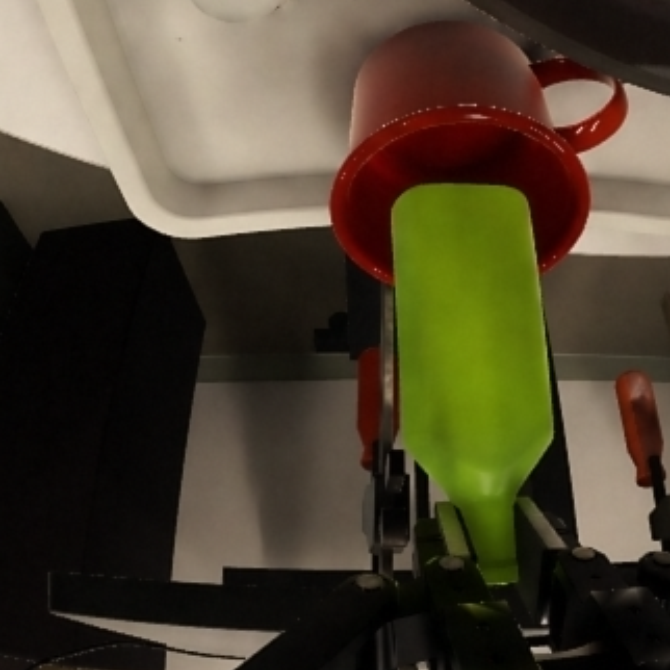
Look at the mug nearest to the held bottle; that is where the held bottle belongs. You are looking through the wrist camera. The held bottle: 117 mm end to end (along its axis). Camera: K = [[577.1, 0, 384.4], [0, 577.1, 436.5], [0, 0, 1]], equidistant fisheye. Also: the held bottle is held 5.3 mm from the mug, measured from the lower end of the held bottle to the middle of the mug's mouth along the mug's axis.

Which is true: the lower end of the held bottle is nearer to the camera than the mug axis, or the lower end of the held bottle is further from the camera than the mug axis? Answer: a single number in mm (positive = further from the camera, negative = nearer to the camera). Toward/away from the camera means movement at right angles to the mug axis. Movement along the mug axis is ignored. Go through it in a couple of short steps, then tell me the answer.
Leading end at (459, 207), mug at (461, 219)
Gap along the axis ≈ 5.3 mm
Pushed straight in, it lands at (458, 196)
Its miss has a component of 23.1 px nearer to the camera
Scale that way ≈ 2.1 px/mm
Offset = 23.1 / 2.1 = 11.0 mm
Answer: -11.0
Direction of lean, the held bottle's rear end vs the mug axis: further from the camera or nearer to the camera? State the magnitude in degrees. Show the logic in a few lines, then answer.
If it were straight, the held bottle would be seen about 43° from end-on
It's seen about 59° from end-on
Its rear end leans 59 - 43 = 16° further from the camera, so its leading end points nearer to the camera
Answer: Further, 16 degrees
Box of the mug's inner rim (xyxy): [343, 122, 577, 292]
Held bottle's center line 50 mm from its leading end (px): (472, 352)
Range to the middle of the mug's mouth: 20.4 cm
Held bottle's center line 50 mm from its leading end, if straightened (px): (474, 331)
